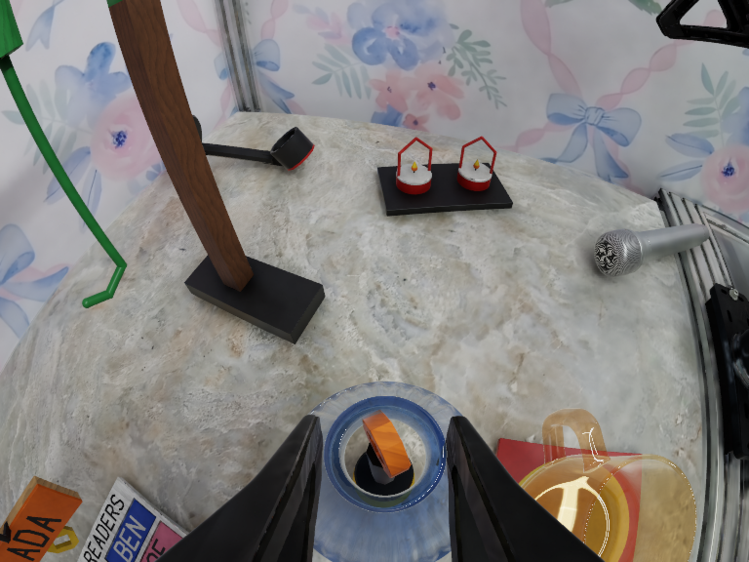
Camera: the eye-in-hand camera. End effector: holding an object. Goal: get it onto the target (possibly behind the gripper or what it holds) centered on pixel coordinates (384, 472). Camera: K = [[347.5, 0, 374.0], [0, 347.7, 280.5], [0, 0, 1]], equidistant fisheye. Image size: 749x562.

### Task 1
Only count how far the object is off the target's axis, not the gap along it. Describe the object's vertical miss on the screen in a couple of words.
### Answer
Too far down

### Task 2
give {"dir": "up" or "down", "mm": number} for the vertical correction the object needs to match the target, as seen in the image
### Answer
{"dir": "up", "mm": 2.4}
